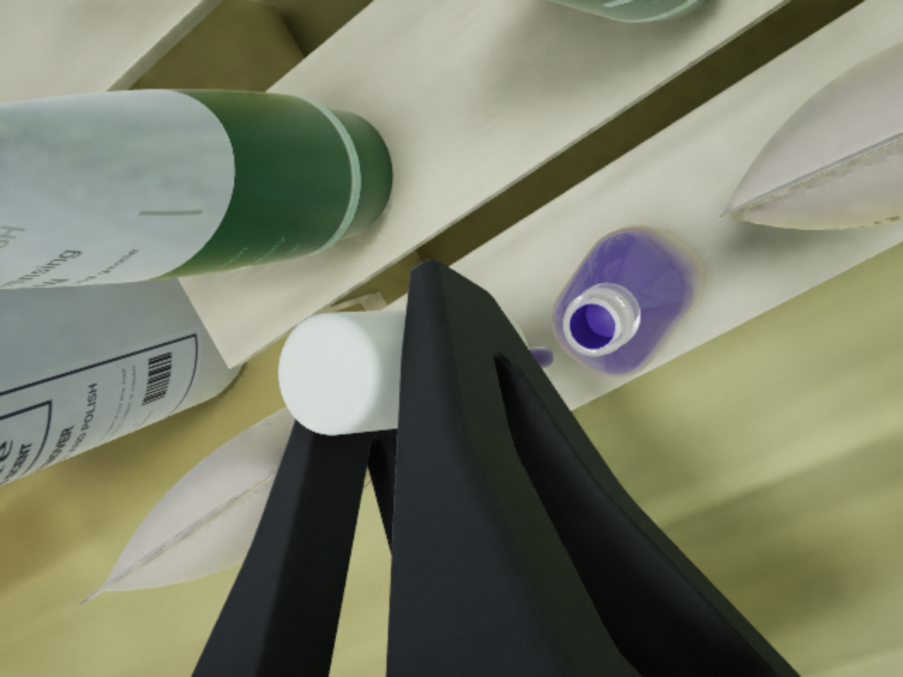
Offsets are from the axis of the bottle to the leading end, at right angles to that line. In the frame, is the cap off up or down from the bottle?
down
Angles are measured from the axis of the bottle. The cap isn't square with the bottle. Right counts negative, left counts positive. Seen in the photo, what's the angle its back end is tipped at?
5°
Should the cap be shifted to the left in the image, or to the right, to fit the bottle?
It should be shifted to the right.
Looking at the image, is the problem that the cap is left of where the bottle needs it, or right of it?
It's left of it.
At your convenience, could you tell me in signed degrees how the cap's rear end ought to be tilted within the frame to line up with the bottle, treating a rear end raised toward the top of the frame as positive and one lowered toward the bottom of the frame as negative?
-10°
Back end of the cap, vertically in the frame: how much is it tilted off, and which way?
10°, up
